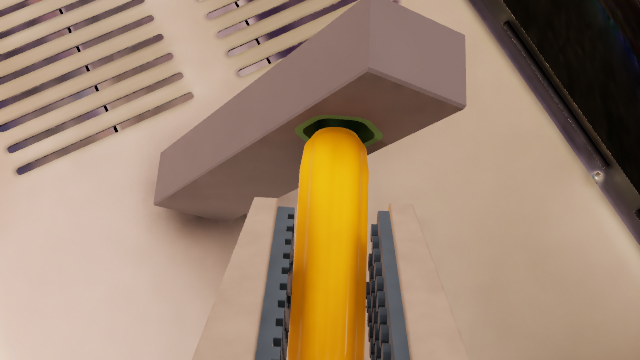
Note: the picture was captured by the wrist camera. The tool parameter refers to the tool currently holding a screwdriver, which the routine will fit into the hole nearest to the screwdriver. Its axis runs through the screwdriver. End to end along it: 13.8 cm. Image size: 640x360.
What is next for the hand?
Tilt the screwdriver's rear end 4 degrees farther from the camera, pivoting on its leading end. Shift the screwdriver 1 mm right. Then slide it straight in.
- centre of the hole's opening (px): x=338, y=133
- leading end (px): x=336, y=135
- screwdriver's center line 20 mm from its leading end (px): x=331, y=228
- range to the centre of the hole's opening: 14.7 cm
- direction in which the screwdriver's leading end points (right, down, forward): [0.05, -0.91, 0.42]
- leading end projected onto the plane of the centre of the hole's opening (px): x=336, y=133
